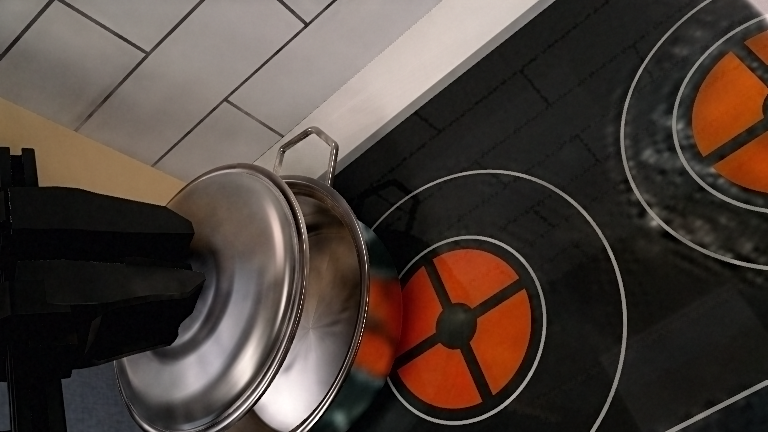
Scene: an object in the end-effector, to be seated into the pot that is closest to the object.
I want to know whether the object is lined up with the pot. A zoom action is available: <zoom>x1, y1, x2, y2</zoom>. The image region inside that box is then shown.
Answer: <zoom>40, 22, 450, 432</zoom>
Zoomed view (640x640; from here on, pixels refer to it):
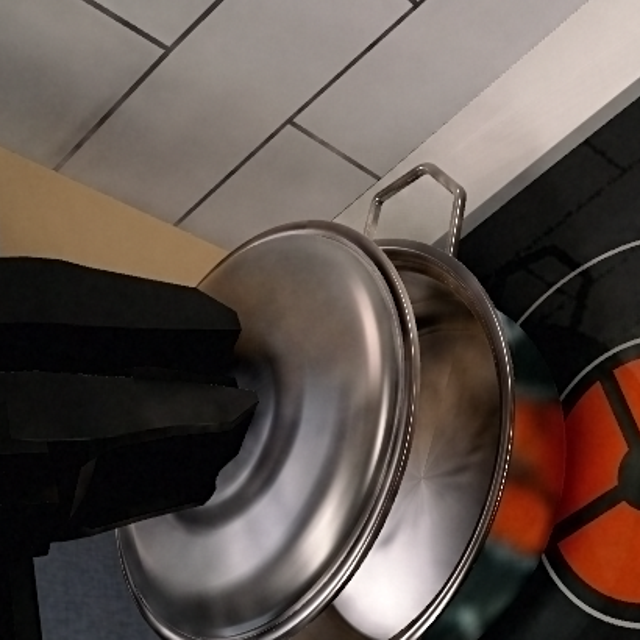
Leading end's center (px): (255, 427)
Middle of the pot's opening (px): (327, 449)
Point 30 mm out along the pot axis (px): (216, 414)
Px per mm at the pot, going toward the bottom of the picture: 4.7
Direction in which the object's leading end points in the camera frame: [0.59, 0.31, 0.75]
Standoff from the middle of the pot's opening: 19.2 mm
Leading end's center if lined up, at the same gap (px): (259, 427)
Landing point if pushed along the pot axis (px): (324, 449)

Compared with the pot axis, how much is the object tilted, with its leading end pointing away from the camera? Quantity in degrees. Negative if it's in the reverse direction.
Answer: 0

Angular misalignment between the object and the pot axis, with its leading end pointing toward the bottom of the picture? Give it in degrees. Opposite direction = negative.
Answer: -1

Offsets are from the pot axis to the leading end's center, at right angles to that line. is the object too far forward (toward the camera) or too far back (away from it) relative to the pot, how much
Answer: too far back, 1.1 mm

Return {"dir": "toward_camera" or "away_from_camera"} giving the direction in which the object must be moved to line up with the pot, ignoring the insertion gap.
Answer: {"dir": "toward_camera"}
